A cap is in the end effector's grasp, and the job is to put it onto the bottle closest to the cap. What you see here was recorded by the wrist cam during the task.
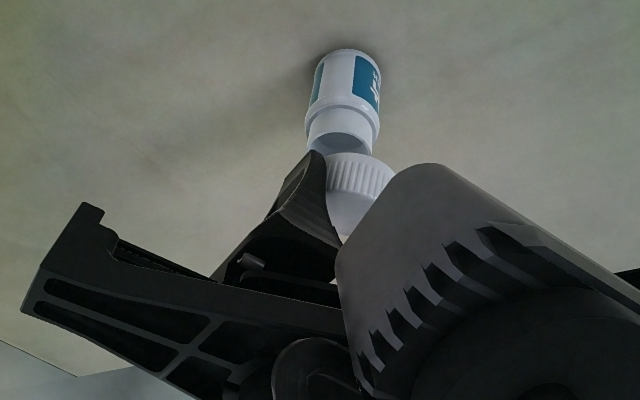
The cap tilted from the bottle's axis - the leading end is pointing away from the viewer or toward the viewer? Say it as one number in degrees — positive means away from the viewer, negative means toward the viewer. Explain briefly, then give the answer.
If it were straight, the cap would be seen about 44° from end-on
It's seen about 55° from end-on
Its tail end leans 55 - 44 = 11° away from the viewer, so its leading end points toward the viewer
Answer: -11
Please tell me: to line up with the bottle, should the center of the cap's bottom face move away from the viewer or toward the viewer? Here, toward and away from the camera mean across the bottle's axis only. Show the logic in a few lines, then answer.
Leading end at (355, 179), bottle at (338, 156)
Gap along the axis ≈ 23.8 mm
Pushed straight on, it lands at (358, 143)
Its miss has a component of 14.8 px toward the viewer
Scale that way ≈ 1.67 px/mm
Offset = 14.8 / 1.67 = 8.9 mm
Answer: Away
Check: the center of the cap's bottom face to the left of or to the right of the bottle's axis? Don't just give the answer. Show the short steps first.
Leading end at (355, 179), bottle at (338, 156)
Gap along the axis ≈ 23.8 mm
Pushed straight on, it lands at (358, 143)
Its miss has a component of 18.3 px to the right
Scale that way ≈ 2.17 px/mm
Offset = 18.3 / 2.17 = 8.4 mm
Answer: Right
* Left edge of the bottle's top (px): (305, 153)
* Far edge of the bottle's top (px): (336, 180)
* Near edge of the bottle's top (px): (340, 129)
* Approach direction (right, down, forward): [0.11, -0.72, 0.68]
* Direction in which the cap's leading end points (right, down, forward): [0.20, -0.82, 0.53]
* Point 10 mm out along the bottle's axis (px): (336, 170)
